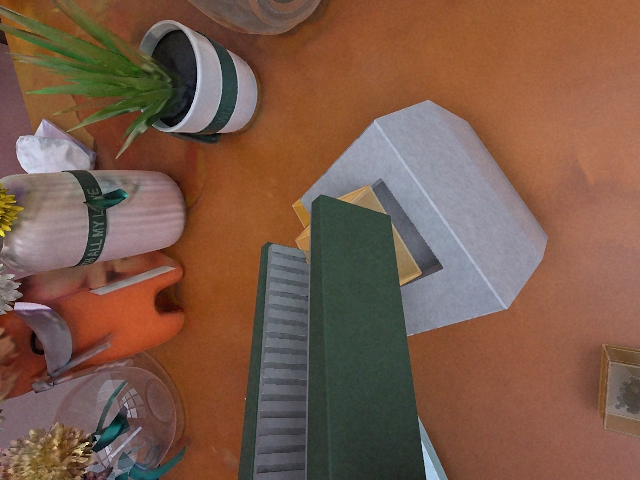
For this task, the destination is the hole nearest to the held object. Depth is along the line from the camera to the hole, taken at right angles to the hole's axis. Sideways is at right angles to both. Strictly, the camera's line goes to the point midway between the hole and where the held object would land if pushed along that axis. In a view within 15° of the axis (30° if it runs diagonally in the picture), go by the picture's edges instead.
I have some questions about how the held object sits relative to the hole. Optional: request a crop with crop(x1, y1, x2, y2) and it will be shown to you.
crop(260, 120, 470, 330)
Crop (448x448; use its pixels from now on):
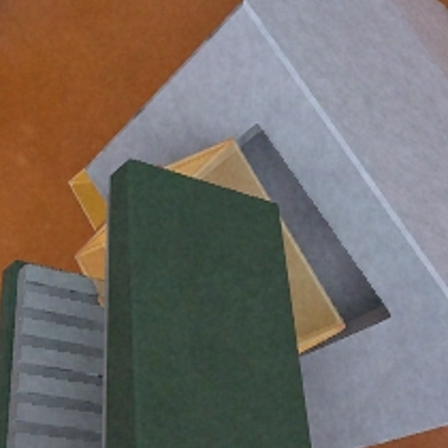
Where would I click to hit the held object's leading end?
[231, 271]
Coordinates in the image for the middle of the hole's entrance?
[257, 260]
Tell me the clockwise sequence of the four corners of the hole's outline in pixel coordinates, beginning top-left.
[147, 215], [257, 122], [392, 316], [256, 376]
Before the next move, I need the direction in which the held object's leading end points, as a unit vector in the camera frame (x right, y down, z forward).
[0.75, -0.27, 0.60]
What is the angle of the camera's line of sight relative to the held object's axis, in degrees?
46.7 deg
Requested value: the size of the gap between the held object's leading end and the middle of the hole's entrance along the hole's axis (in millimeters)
3 mm
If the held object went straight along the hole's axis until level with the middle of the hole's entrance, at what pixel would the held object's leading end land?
[244, 262]
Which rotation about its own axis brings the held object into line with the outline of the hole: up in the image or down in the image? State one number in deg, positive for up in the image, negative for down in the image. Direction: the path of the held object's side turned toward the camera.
-3.0
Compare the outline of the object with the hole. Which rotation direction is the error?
Counterclockwise
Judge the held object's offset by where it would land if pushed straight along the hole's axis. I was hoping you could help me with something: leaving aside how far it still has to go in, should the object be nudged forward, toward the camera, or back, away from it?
forward
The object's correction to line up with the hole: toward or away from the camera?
Toward
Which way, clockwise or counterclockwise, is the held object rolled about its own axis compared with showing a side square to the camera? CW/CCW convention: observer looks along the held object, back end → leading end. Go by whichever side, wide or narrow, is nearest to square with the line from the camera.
Counterclockwise
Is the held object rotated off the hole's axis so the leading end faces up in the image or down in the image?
Down
